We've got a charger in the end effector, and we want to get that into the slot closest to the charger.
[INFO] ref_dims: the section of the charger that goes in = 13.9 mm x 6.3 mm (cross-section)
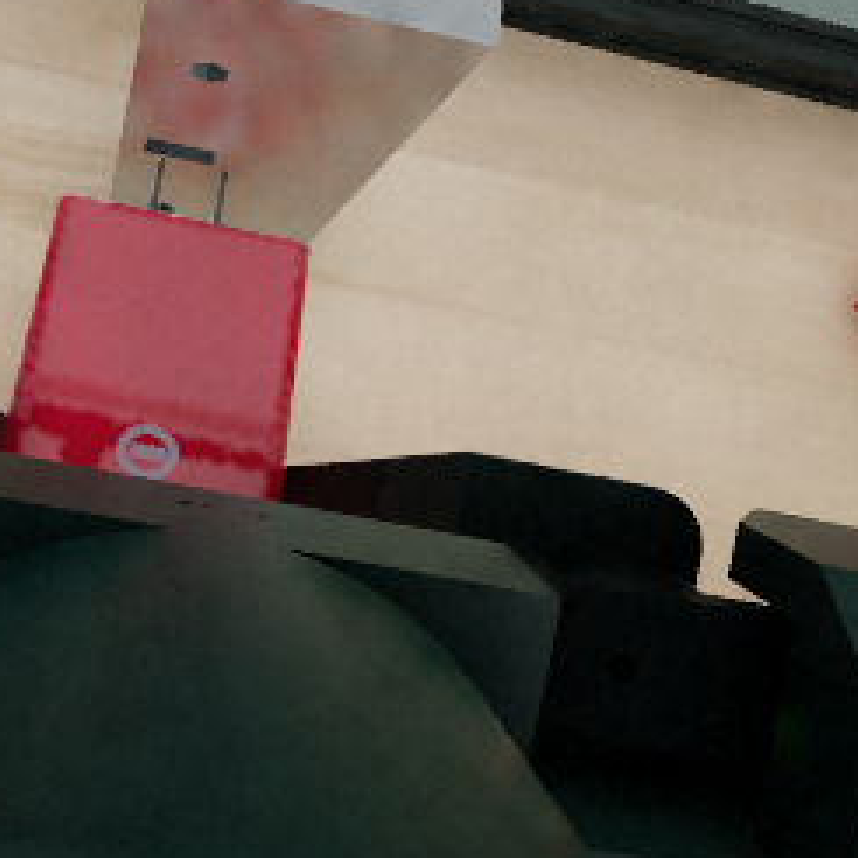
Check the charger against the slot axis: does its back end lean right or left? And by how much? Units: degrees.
0 degrees
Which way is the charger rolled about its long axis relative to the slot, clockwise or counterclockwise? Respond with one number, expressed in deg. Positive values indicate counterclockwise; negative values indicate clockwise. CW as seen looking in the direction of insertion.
0
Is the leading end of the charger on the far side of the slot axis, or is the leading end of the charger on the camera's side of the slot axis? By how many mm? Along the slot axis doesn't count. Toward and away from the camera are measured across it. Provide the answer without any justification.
0 mm
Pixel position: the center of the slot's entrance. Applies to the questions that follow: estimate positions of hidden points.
(180, 151)
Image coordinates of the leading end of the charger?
(192, 167)
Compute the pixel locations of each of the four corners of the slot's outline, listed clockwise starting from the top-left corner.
(146, 137), (218, 152), (212, 165), (143, 151)
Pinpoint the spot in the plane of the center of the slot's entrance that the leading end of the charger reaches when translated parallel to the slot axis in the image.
(194, 154)
